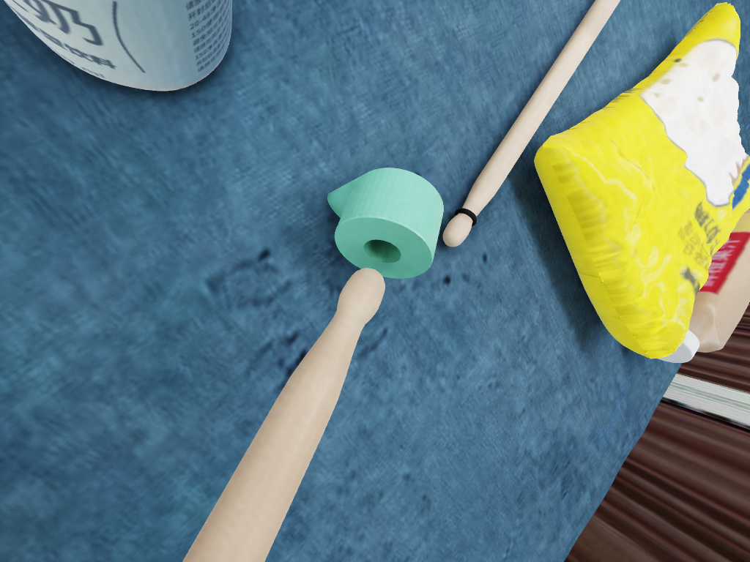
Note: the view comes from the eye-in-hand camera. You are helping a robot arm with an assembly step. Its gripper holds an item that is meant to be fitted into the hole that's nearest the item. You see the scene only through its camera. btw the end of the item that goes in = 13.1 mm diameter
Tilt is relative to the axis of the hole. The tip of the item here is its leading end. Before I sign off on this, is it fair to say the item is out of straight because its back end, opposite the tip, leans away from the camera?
No
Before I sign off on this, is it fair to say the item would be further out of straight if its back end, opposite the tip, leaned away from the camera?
No
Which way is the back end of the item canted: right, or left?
It's canted left.
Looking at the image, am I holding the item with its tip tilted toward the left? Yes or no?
No
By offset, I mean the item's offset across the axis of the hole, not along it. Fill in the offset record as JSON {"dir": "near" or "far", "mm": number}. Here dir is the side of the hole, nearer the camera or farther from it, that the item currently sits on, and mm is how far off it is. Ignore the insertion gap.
{"dir": "near", "mm": 2}
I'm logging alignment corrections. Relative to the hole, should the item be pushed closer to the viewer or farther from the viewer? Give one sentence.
It should be pushed farther from the viewer.
